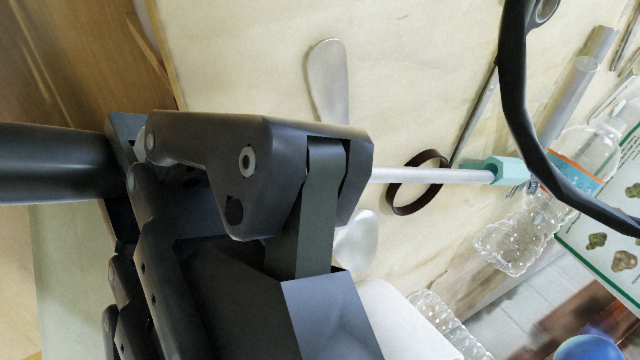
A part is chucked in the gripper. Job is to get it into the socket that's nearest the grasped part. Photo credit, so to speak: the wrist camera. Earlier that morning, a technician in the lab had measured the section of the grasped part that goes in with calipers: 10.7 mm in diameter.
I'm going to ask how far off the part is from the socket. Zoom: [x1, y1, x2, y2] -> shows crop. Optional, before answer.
[430, 110, 530, 210]
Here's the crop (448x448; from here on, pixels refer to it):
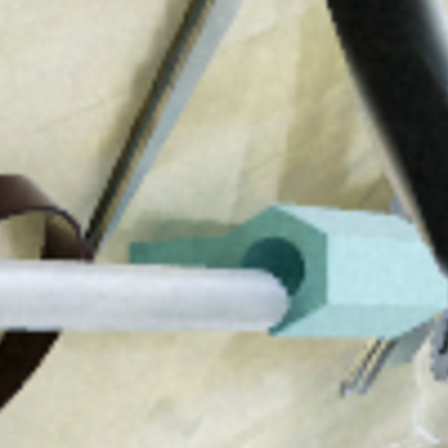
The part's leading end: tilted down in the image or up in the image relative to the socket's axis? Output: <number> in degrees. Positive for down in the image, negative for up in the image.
0
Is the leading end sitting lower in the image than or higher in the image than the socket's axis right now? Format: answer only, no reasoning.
Lower
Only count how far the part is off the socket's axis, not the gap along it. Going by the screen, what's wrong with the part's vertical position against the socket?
It's low
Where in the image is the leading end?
(265, 301)
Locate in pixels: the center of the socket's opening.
(272, 270)
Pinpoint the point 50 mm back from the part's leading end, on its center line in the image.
(104, 296)
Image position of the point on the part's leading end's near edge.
(291, 302)
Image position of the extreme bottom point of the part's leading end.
(263, 328)
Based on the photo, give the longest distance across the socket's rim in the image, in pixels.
68 px
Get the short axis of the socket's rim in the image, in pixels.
64 px
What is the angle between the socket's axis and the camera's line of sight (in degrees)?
27°
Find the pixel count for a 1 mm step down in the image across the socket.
5.6
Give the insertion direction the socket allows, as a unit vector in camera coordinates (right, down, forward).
[0.77, 0.01, 0.64]
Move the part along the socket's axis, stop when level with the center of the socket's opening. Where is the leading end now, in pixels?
(270, 301)
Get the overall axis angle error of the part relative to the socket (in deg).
1°
